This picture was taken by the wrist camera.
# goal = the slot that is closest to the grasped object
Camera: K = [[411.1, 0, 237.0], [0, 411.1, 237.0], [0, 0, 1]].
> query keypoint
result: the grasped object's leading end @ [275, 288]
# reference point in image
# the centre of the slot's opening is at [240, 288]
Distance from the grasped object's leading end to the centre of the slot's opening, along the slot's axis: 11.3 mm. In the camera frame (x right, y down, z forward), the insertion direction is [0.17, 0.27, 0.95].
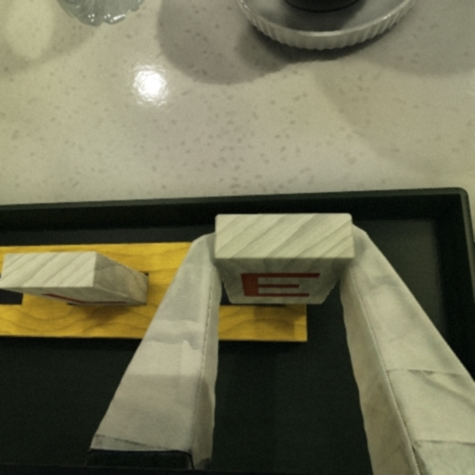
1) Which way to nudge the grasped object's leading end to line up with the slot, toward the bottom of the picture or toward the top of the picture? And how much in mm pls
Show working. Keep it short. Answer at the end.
Leading end at [275, 288], slot at [240, 288]
Gap along the axis ≈ 11.3 mm
Pushed straight in, it lands at [278, 292]
Its miss has a component of 4.8 px toward the bottom of the picture
Scale that way ≈ 2.48 px/mm
Offset = 4.8 / 2.48 = 1.9 mm
Final answer: Up, 1.9 mm
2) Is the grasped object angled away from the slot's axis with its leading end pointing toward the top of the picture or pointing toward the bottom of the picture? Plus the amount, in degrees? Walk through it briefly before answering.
Leading end at [275, 288]
50 mm back along its center line: [282, 243]
If it were straight, that would be at [260, 259]
The difference has a component of 15.3 px toward the top of the picture
At about 3.77 px/mm, that's 15.3 / 3.77 = 4.1 mm
Its back end leans asin(4.1 / 50) = 5° that way, so its leading end points toward the bottom of the picture
Final answer: Down, 5 degrees
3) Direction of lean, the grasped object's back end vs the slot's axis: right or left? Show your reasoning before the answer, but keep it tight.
Leading end at [275, 288]
50 mm back along its center line: [282, 243]
If it were straight, that would be at [260, 259]
The difference has a component of 22.0 px right
At about 3.88 px/mm, that's 22.0 / 3.88 = 5.7 mm
Its back end leans asin(5.7 / 50) = 7° that way, so its leading end points left
Final answer: Right
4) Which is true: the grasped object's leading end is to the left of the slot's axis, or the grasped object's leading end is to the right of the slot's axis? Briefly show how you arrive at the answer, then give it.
Leading end at [275, 288], slot at [240, 288]
Gap along the axis ≈ 11.3 mm
Pushed straight in, it lands at [278, 292]
Its miss has a component of 37.4 px right
Scale that way ≈ 2.47 px/mm
Offset = 37.4 / 2.47 = 15.1 mm
Final answer: Right
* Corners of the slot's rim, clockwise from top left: [198, 271], [285, 270], [285, 306], [196, 306]
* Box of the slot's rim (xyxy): [196, 270, 285, 306]
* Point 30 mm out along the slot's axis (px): [226, 275]
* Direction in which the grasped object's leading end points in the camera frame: [0.05, 0.35, 0.94]
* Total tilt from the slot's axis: 8 degrees
